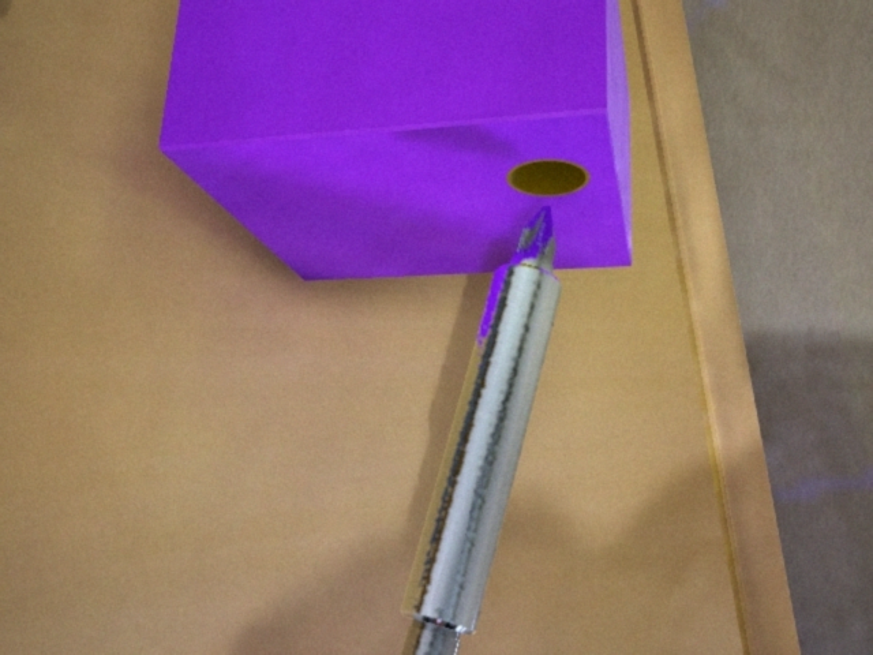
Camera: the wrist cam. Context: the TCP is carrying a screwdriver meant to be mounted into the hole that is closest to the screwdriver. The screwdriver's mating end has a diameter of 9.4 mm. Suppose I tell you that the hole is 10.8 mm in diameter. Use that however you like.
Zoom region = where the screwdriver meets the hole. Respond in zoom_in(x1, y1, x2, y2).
zoom_in(400, 120, 810, 530)
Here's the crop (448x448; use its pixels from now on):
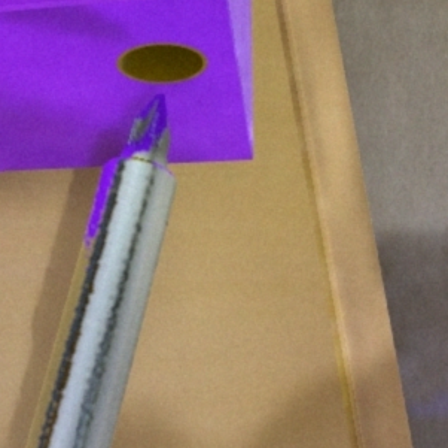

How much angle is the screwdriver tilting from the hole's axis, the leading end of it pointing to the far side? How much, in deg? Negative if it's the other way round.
4

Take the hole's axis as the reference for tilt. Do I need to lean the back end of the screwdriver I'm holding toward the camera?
No.

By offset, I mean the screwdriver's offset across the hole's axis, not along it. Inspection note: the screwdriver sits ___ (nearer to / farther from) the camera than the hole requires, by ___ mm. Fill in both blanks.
Nearer to, 3.4 mm

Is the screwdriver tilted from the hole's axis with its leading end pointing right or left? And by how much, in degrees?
Right, 12°

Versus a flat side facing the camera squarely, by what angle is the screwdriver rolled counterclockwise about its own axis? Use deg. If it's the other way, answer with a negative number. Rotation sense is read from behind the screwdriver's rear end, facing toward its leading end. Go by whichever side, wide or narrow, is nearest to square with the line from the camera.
15

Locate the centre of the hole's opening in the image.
(161, 63)

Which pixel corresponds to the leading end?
(161, 95)

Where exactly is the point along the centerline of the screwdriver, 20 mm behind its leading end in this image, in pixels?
(124, 238)

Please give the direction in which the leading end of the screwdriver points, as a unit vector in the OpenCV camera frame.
[0.26, -0.91, 0.33]

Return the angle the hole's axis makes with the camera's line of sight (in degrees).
64°

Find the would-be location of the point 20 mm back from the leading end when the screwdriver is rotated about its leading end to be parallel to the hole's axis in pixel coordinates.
(159, 246)

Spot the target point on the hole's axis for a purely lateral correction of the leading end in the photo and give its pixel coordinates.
(161, 106)

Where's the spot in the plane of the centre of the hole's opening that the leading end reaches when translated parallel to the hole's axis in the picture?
(162, 52)
